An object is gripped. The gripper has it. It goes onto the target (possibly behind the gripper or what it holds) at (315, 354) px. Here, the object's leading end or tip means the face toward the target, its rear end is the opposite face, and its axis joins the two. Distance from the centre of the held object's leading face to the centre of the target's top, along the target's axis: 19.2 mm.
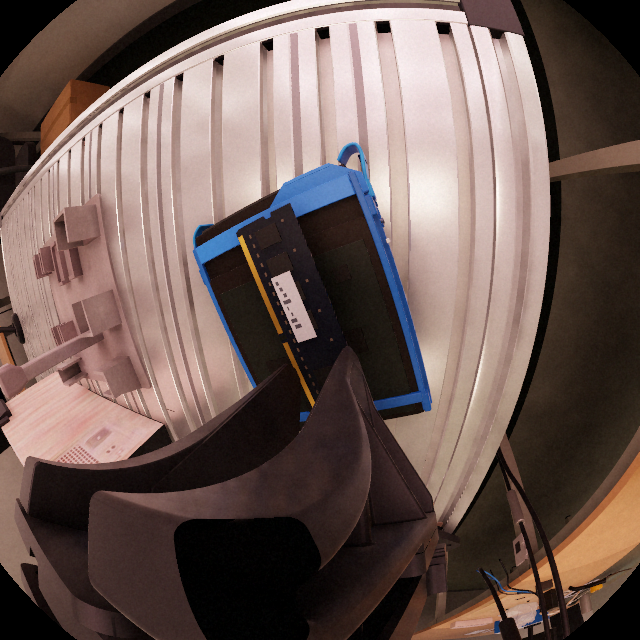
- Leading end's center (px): (317,347)
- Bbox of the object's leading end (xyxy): [237, 203, 386, 453]
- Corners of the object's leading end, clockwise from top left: (237,231), (291,203), (386,444), (337,453)
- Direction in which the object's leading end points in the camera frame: [0.23, -0.28, 0.93]
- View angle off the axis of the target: 31 deg
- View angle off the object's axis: 26 deg
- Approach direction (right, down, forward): [0.26, -0.33, 0.91]
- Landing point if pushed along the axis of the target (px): (326,332)
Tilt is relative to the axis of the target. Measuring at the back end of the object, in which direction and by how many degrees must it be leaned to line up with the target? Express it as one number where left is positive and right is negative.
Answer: +2°
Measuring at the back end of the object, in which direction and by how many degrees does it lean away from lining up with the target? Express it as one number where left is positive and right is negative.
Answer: -2°
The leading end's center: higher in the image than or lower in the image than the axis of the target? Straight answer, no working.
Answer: Higher
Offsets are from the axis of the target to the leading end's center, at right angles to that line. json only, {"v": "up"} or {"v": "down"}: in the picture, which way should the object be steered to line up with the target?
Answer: {"v": "down"}
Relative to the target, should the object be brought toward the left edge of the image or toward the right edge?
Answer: It should be brought toward the left edge.
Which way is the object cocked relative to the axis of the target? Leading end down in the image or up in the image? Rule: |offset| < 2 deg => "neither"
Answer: Down
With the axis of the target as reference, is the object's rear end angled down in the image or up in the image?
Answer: Up
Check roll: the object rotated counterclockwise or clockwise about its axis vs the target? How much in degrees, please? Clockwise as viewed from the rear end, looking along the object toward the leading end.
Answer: Counterclockwise, 2 deg
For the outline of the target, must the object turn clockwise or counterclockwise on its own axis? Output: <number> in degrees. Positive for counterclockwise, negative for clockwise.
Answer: -2
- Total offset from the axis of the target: 16 mm
